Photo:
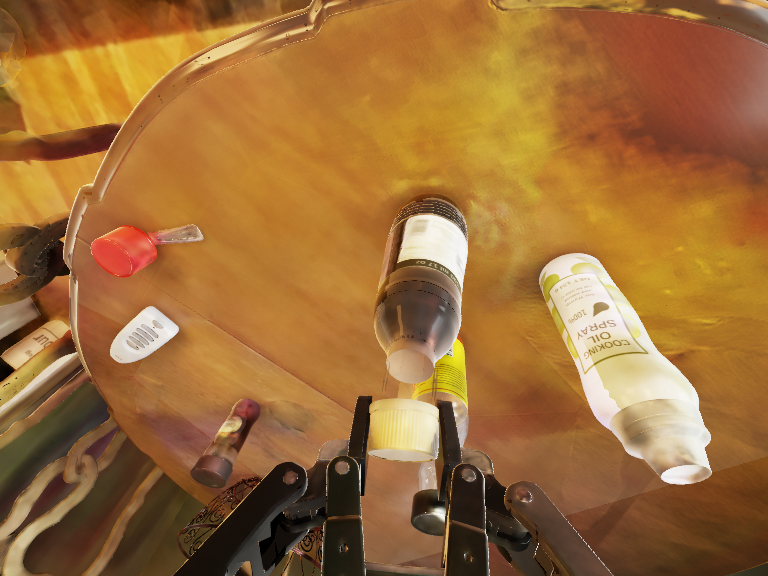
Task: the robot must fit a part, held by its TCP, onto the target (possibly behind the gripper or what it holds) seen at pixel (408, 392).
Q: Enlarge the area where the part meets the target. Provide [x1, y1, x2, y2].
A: [330, 340, 470, 480]
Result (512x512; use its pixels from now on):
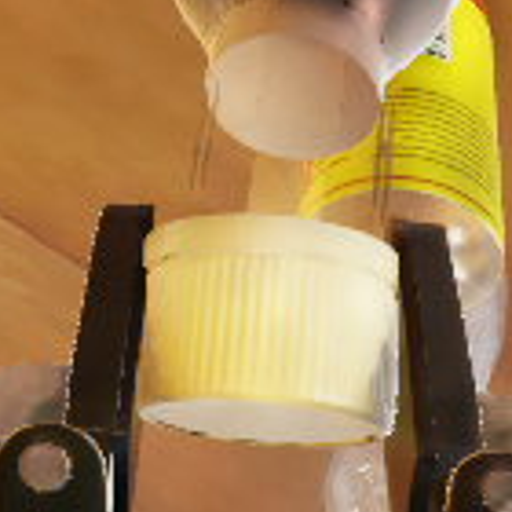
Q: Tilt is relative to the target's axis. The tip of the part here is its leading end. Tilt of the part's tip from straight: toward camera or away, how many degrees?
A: Toward, 22°
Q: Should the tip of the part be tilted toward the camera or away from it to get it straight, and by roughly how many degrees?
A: Away from the camera, 22°
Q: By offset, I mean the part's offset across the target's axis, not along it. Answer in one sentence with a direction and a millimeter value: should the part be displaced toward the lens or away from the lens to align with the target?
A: It should be displaced 3.2 mm toward the lens.
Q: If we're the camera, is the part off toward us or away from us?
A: away from us
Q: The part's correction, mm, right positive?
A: 1.3 mm
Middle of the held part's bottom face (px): (269, 255)
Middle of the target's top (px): (288, 190)
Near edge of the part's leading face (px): (279, 215)
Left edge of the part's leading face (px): (140, 244)
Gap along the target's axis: 8.2 mm
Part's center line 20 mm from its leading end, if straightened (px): (251, 398)
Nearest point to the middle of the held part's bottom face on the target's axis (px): (281, 240)
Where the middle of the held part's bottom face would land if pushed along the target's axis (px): (276, 204)
